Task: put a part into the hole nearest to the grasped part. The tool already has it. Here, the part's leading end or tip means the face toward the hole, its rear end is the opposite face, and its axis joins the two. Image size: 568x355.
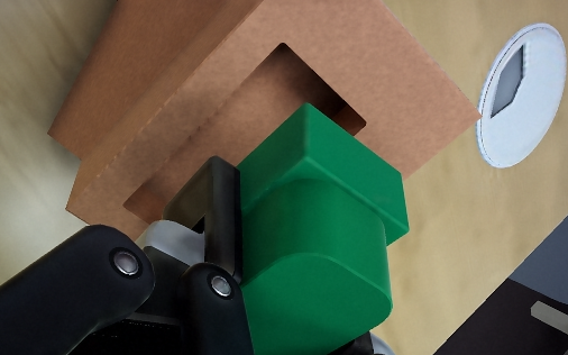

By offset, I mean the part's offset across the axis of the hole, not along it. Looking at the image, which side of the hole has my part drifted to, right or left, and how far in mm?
Right, 5.6 mm
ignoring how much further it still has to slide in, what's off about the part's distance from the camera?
it's too far
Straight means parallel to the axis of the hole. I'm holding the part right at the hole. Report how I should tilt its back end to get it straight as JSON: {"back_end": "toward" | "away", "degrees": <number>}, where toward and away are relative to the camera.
{"back_end": "toward", "degrees": 9}
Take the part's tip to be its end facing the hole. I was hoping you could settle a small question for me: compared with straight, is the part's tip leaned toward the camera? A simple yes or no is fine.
Yes
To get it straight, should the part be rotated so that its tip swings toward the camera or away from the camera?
Away from the camera
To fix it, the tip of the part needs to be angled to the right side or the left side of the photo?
It needs to be angled to the left side.
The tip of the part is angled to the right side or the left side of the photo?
It is angled to the right side.
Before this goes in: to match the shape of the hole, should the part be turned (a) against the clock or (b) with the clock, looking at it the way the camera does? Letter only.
b
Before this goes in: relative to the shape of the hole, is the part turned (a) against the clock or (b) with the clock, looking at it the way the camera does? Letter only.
a
